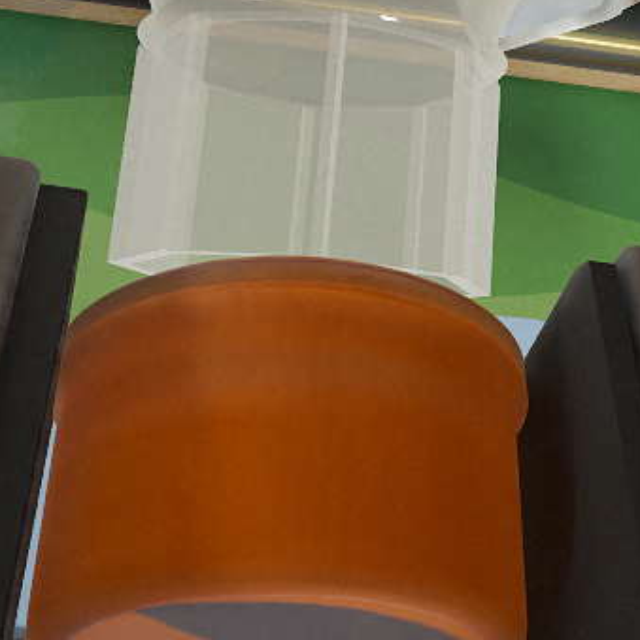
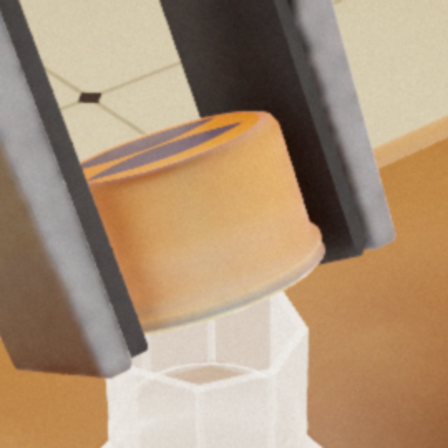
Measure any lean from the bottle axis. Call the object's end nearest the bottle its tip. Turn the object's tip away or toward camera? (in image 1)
toward
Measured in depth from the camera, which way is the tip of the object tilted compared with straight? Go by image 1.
Away from the camera
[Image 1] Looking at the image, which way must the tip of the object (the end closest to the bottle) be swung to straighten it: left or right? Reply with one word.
right
